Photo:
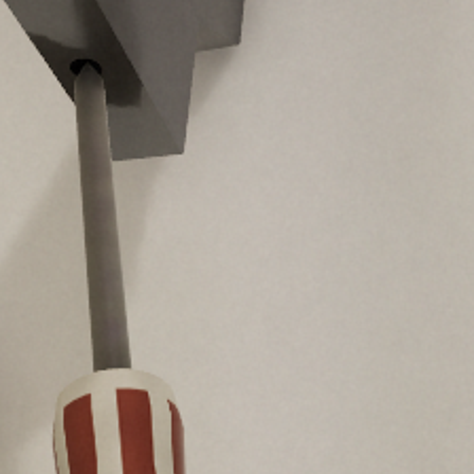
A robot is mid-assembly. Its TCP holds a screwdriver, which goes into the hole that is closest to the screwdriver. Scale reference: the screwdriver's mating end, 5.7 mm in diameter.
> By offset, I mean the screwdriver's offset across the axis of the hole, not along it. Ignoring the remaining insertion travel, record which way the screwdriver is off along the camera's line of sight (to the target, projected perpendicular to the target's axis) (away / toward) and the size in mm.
Toward, 3.3 mm

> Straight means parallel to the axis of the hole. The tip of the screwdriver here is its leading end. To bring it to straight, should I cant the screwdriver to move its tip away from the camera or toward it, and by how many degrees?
Tip toward the camera, 18°

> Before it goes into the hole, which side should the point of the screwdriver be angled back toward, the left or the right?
It should be angled back toward the right.
